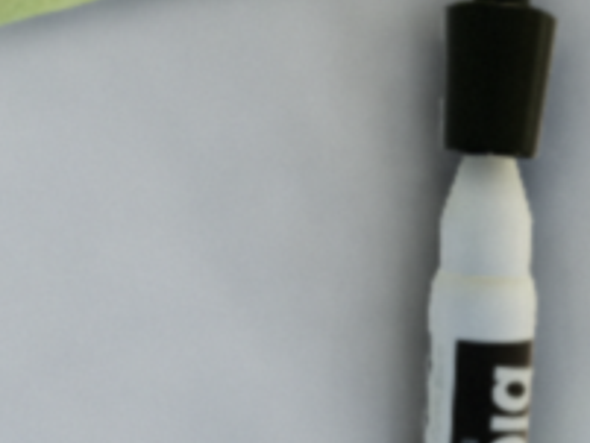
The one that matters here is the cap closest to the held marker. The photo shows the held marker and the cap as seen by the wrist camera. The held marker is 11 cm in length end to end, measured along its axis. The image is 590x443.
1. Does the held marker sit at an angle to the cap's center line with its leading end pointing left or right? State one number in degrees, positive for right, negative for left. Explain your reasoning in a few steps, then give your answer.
Leading end at (489, 156)
30 mm back along its center line: (480, 341)
If it were straight, that would be at (470, 340)
The difference has a component of 10.4 px right
At about 6.11 px/mm, that's 10.4 / 6.11 = 1.7 mm
Its back end leans asin(1.7 / 30) = 3° that way, so its leading end points left
Answer: -3
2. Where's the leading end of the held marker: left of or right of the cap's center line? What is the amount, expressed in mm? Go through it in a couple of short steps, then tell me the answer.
Leading end at (489, 156), cap at (489, 151)
Gap along the axis ≈ 0.8 mm
Pushed straight in, it lands at (489, 151)
Its miss has a component of 0.5 px right
Scale that way ≈ 6.31 px/mm
Offset = 0.5 / 6.31 = 0.1 mm
Answer: right, 0.1 mm
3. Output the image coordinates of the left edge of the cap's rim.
(442, 146)
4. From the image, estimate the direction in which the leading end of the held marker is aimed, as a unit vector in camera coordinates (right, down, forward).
[0.02, -0.95, -0.30]
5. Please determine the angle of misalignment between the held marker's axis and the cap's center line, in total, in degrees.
3°
